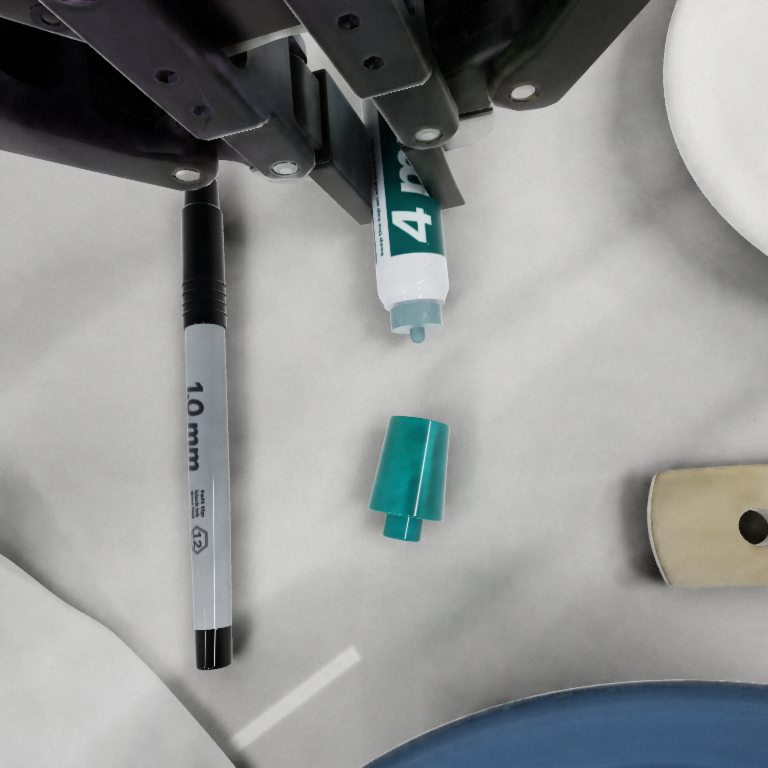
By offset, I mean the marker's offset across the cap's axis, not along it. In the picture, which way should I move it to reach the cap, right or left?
right
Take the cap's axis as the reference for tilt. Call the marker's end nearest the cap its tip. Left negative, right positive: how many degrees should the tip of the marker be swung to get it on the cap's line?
-14°
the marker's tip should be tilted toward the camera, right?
yes
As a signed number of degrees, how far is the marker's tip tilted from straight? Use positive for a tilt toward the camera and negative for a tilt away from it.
-5°
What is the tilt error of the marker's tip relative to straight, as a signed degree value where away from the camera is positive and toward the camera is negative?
+5°
